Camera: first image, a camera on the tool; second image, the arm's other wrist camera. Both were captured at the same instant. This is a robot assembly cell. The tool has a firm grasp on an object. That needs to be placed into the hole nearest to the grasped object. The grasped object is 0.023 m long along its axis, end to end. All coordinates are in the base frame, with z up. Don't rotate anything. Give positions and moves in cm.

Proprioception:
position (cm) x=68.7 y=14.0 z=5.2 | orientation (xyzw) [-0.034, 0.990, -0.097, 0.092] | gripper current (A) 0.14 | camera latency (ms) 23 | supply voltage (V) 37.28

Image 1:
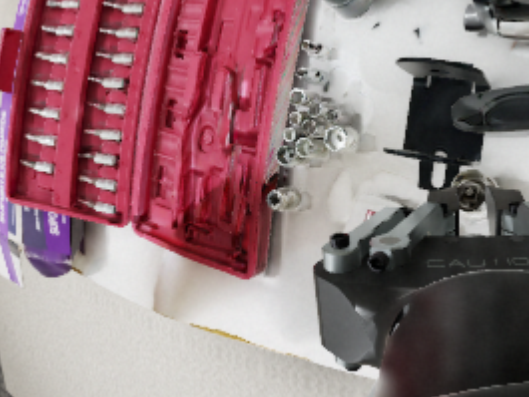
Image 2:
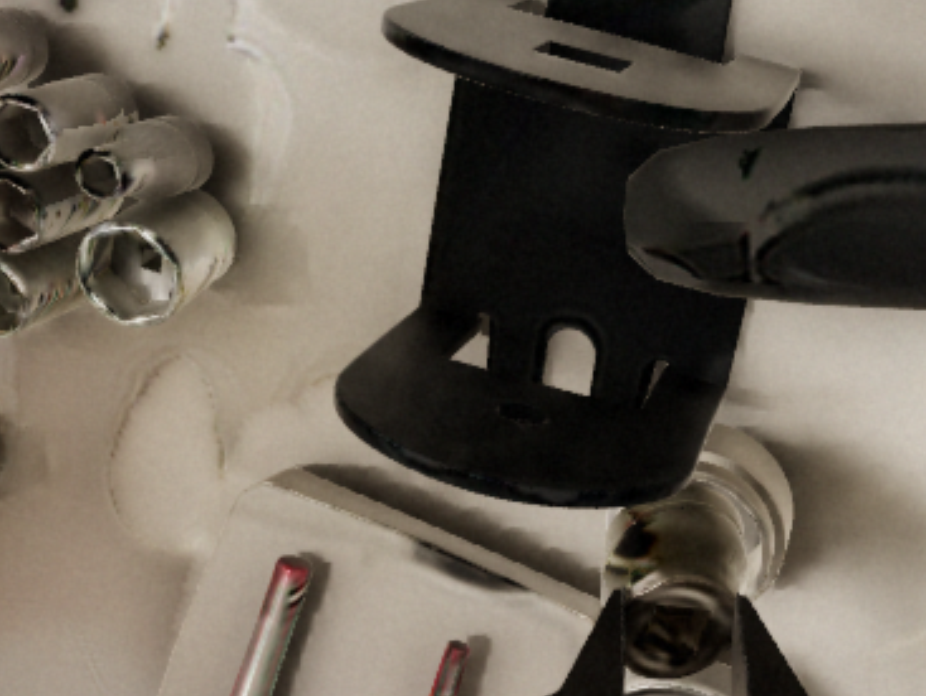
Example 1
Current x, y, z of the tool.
x=68.7 y=14.0 z=5.2
